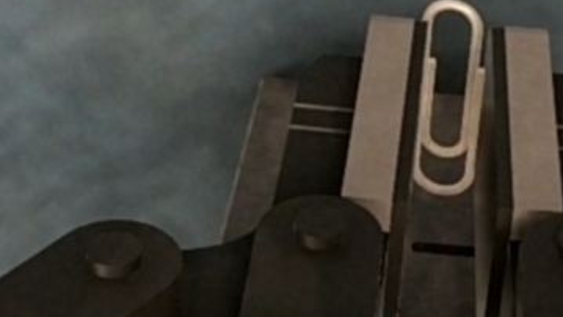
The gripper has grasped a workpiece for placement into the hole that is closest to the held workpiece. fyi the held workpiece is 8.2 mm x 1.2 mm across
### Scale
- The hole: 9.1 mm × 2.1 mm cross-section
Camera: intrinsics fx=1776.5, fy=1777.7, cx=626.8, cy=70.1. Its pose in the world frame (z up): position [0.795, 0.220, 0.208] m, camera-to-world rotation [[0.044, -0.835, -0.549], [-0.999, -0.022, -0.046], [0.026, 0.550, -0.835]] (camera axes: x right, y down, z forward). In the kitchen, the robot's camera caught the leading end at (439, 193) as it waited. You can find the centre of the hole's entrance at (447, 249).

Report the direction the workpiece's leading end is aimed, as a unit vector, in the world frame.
[-1.00, 0.10, -0.02]

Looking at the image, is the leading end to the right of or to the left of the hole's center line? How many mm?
Left, 1.7 mm

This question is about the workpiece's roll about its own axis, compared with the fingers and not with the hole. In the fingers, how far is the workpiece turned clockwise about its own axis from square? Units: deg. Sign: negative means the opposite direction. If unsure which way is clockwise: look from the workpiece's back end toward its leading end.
12

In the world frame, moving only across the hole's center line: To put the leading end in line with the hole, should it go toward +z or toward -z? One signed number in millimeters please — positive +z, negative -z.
4.4

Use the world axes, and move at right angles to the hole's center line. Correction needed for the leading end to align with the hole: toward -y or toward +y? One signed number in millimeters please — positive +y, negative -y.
-1.7

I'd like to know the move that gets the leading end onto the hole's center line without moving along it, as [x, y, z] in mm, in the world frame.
[-0.2, -1.7, 4.4]

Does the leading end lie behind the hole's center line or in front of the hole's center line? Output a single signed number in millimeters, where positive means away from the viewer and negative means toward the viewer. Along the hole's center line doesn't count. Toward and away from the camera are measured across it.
4.4

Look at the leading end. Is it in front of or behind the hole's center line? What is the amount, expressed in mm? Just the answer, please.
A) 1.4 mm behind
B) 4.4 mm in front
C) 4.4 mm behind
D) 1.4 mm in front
C

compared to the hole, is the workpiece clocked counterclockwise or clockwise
clockwise
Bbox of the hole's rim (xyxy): [410, 241, 484, 258]
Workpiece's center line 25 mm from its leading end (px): (456, 26)
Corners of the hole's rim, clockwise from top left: (411, 241), (484, 247), (483, 258), (410, 251)
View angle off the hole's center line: 51°
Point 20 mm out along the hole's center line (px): (460, 119)
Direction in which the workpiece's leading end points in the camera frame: [-0.14, 0.82, 0.55]
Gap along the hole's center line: 5.4 mm
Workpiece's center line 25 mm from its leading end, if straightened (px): (455, 24)
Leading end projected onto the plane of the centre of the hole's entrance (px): (436, 226)
